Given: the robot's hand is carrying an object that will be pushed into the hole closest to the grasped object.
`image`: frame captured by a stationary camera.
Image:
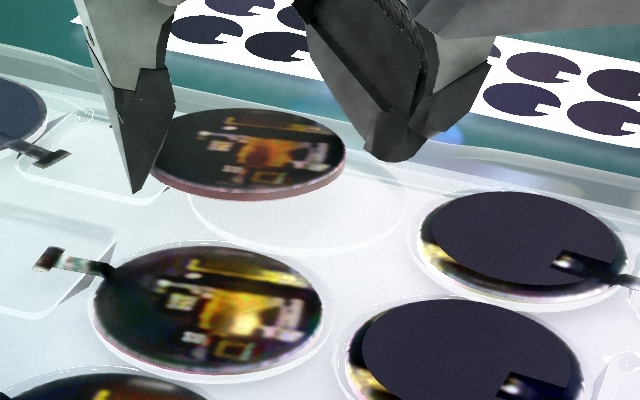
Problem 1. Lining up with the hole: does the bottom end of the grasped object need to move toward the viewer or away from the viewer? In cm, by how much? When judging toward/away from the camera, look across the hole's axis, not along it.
Toward, 0.19 cm
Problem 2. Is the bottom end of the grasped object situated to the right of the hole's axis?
No
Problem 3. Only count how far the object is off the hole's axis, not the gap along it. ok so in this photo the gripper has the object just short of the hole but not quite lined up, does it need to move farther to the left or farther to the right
farther to the right
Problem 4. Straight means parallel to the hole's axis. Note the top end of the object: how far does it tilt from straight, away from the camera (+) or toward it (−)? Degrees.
3°
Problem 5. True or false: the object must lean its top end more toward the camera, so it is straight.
True
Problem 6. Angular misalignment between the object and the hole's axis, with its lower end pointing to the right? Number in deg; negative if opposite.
2
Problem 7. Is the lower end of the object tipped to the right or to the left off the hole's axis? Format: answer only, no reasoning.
Right
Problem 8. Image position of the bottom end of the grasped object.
[244, 159]
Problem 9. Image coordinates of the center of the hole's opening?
[297, 192]
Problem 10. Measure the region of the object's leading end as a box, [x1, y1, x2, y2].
[141, 119, 346, 203]
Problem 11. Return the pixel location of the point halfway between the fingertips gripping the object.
[242, 159]
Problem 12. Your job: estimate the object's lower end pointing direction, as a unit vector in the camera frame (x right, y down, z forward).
[-0.04, 0.90, 0.43]
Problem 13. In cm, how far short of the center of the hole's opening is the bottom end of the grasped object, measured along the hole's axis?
0.66 cm
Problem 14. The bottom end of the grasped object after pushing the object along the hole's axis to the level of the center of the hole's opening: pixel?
[242, 184]
